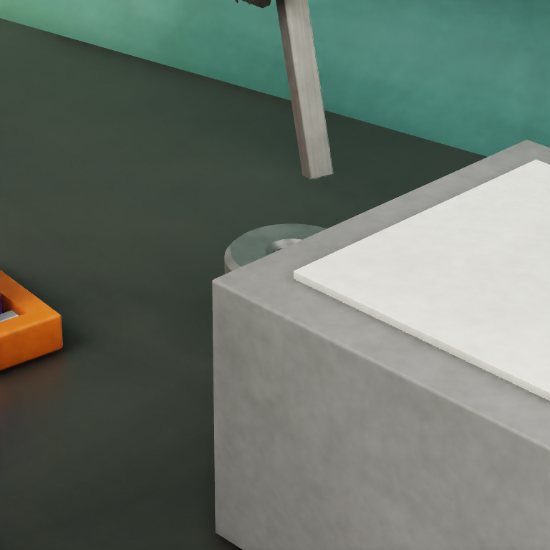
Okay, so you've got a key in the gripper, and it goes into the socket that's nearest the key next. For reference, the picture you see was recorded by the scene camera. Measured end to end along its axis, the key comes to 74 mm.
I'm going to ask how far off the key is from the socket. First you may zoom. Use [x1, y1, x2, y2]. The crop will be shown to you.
[190, 40, 450, 300]
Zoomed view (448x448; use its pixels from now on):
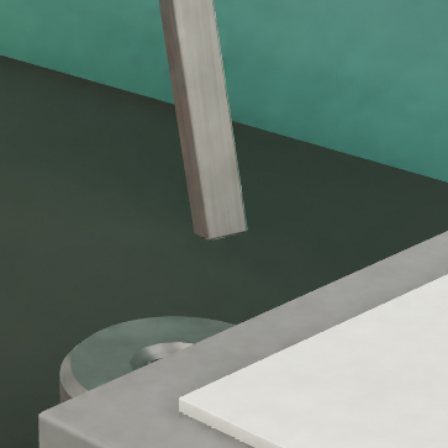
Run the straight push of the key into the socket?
No. Tilt the key's upper end 9° right and 13° to the near side, pivoting on its leading end. Move the key 8 mm left. Then slide it straight in.
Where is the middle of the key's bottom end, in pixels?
[221, 234]
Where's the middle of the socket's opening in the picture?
[176, 363]
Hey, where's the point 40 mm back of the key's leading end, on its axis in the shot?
[188, 19]
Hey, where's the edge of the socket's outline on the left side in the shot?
[132, 362]
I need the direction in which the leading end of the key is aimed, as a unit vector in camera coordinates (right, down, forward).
[0.15, 0.96, 0.25]
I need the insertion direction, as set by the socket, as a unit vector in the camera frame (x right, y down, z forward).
[-0.01, 0.88, 0.47]
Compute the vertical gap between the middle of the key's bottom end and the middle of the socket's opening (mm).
26 mm
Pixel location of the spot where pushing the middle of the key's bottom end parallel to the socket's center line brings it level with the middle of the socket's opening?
[218, 360]
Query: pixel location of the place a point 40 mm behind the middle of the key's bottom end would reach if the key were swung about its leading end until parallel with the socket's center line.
[225, 29]
